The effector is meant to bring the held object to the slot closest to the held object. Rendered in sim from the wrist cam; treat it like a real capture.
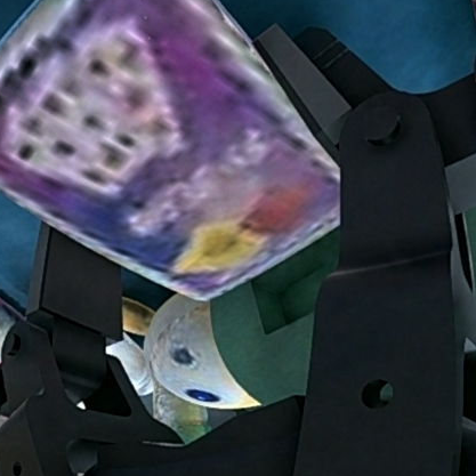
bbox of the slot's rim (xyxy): [250, 178, 443, 335]
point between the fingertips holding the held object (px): (174, 150)
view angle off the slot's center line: 31°

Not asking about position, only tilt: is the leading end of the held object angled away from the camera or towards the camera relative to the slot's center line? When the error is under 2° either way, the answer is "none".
none

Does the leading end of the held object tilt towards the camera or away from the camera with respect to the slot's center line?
away
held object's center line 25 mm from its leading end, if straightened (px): (229, 202)
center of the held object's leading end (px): (278, 237)
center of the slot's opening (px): (339, 261)
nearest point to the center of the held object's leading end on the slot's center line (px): (310, 239)

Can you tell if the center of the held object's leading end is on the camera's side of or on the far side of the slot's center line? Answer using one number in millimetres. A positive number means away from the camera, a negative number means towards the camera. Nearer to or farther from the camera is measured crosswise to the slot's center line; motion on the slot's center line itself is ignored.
10
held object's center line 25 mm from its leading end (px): (231, 203)
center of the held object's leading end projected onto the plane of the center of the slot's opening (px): (309, 258)
